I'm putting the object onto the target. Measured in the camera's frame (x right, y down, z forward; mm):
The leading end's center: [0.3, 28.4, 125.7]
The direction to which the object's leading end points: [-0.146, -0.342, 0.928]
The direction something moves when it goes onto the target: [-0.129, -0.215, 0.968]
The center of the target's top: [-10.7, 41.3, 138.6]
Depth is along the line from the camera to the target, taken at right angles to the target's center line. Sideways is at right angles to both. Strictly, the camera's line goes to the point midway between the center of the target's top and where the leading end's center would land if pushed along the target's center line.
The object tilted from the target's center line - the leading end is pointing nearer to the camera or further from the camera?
Nearer
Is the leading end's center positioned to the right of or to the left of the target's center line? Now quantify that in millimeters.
Right, 12.1 mm
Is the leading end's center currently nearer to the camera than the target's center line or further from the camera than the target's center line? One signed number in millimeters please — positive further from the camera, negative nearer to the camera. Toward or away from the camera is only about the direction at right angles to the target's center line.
-13.6
